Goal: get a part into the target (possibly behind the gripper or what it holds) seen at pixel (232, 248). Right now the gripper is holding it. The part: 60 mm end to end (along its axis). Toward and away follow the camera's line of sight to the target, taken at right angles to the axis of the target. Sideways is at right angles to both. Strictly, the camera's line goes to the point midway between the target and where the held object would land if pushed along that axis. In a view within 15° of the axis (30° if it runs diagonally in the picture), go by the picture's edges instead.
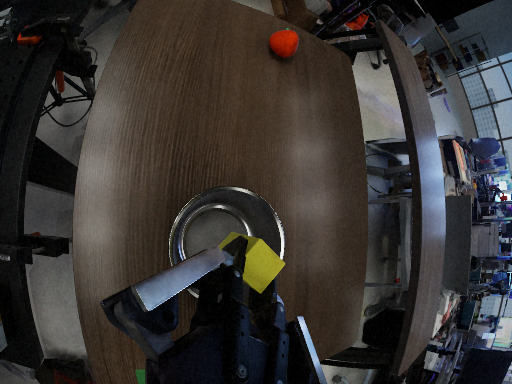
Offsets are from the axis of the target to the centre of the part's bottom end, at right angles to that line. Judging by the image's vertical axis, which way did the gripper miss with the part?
Down

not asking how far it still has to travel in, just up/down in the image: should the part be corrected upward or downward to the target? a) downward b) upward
b

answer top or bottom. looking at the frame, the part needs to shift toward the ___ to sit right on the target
top
